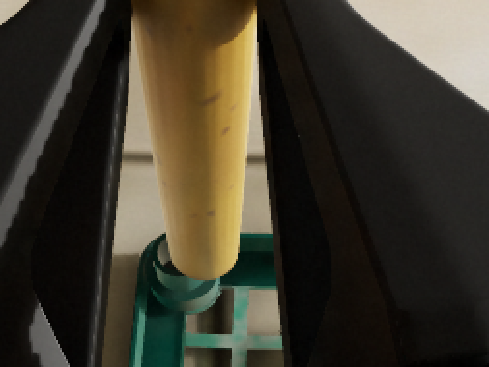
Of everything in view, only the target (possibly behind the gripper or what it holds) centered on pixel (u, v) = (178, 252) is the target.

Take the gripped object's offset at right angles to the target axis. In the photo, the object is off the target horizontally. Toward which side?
The right side

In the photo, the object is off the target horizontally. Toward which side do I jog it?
The left side

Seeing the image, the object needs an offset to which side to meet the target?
The left

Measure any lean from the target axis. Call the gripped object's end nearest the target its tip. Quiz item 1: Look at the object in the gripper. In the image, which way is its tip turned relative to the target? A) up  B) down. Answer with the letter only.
B

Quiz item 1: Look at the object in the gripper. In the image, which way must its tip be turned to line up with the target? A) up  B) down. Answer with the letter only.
A
